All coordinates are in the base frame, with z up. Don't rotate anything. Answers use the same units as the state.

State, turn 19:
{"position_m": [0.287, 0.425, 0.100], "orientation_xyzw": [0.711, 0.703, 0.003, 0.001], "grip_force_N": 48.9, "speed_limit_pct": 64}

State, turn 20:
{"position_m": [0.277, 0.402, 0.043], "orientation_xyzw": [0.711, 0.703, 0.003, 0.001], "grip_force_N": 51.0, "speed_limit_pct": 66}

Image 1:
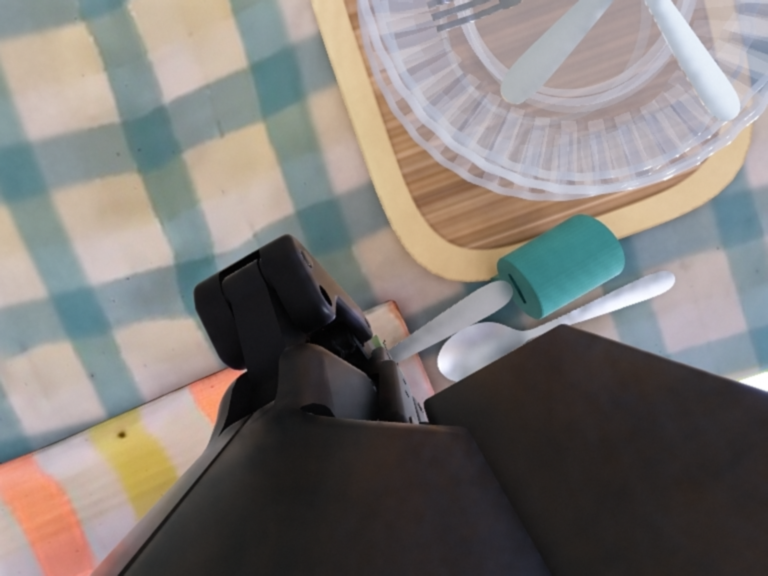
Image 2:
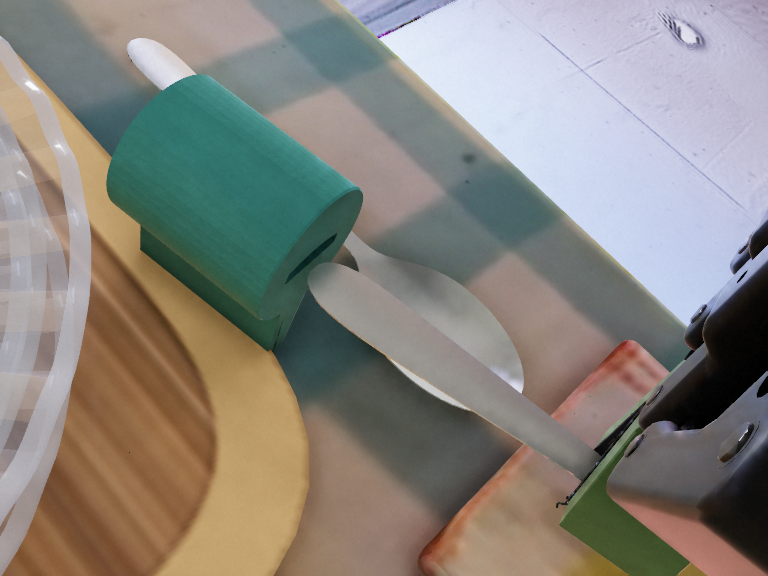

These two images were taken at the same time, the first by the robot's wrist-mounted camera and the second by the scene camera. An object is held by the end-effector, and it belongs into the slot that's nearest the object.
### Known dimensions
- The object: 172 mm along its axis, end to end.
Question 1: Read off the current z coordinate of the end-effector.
0.043
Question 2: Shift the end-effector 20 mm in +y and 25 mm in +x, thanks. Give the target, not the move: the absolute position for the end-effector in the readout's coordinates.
[0.302, 0.422, 0.043]
